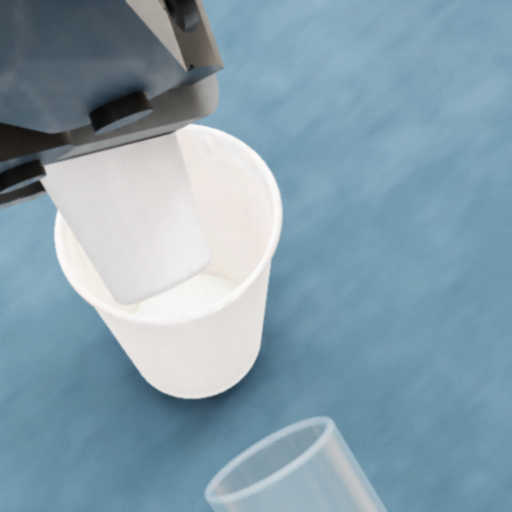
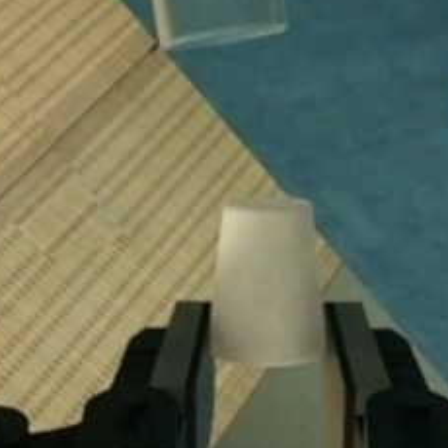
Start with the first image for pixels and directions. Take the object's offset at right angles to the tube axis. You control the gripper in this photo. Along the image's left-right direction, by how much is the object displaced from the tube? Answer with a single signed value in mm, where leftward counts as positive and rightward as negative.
-0.9 mm

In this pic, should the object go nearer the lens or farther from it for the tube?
Nearer

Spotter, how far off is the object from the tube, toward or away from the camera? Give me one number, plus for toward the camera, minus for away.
-5.6 mm

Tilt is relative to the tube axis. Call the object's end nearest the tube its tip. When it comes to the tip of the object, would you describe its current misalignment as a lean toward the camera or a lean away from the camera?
Away

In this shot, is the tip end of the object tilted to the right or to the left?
It's tilted to the left.
